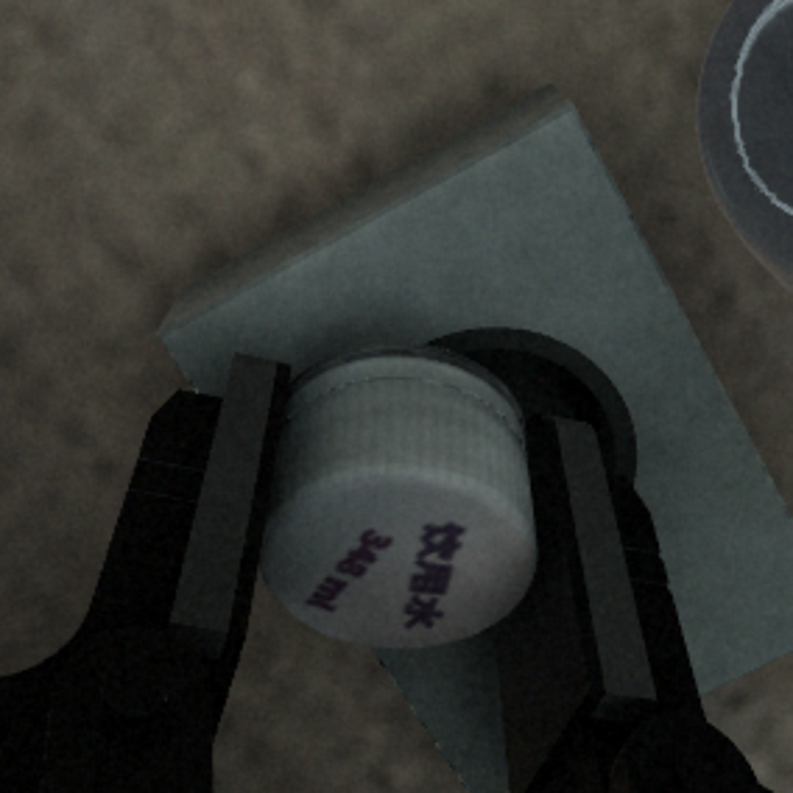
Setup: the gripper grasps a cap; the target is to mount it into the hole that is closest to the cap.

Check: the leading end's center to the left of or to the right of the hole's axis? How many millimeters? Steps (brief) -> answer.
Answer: Leading end at [397, 438], hole at [491, 465]
Gap along the axis ≈ 7.8 mm
Pushed straight in, it lands at [396, 409]
Its miss has a component of 87.6 px left
Scale that way ≈ 7.6 px/mm
Offset = 87.6 / 7.6 = 11.5 mm
=> 11.5 mm left

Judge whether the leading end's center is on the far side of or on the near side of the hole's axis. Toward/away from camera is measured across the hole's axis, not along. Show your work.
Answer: Leading end at [397, 438], hole at [491, 465]
Gap along the axis ≈ 7.8 mm
Pushed straight in, it lands at [396, 409]
Its miss has a component of 66.0 px to the near side
Scale that way ≈ 6.9 px/mm
Offset = 66.0 / 6.9 = 9.6 mm
=> Near side

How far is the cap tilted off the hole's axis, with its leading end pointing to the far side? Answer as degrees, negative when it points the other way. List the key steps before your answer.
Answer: If it were straight, the cap would be seen about 28° from end-on
It's seen about 46° from end-on
Its tail end leans 46 - 28 = 18° to the far side, so its leading end points to the near side
=> -18

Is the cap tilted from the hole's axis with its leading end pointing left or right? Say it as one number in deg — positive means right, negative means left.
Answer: 4

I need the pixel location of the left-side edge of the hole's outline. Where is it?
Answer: [366, 479]

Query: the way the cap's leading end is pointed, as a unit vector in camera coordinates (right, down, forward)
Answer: [0.00, -0.54, 0.84]

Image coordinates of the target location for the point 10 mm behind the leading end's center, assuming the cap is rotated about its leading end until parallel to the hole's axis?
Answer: [398, 480]
